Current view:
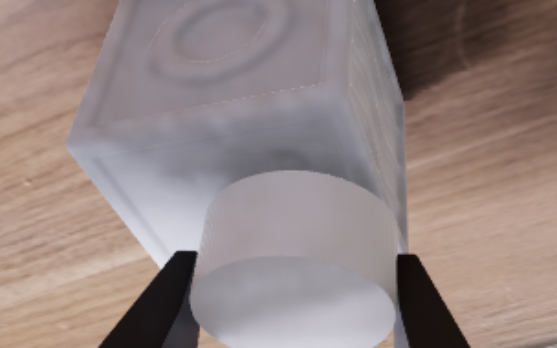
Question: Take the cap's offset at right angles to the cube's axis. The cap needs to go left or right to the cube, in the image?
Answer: Left

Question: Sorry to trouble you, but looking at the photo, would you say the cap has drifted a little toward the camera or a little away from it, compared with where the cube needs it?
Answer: toward
